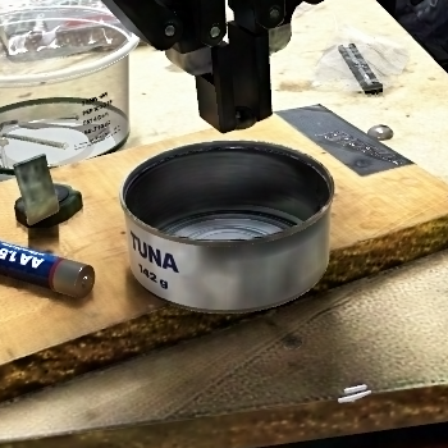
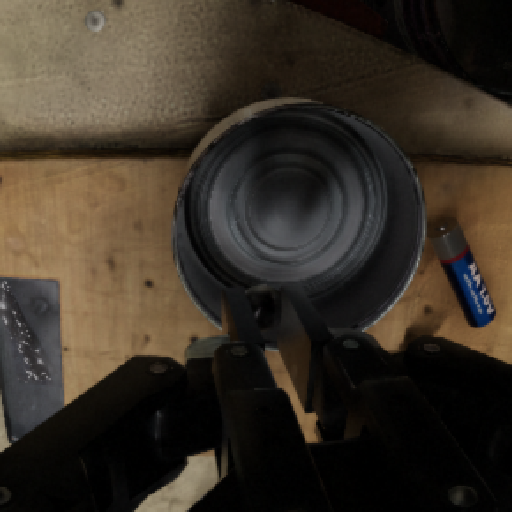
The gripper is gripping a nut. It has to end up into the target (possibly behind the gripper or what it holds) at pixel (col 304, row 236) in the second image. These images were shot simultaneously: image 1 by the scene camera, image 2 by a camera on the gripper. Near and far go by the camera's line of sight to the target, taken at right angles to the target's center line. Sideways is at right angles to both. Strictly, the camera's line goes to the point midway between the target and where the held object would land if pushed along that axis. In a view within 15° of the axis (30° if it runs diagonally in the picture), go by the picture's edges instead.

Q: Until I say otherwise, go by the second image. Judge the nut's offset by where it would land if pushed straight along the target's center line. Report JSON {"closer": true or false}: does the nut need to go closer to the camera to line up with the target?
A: {"closer": true}

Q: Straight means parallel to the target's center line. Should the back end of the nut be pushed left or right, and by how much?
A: Left, 4°

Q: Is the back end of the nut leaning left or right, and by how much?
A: Right, 4°

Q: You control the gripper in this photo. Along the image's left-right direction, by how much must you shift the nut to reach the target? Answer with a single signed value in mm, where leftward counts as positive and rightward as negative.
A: -21 mm
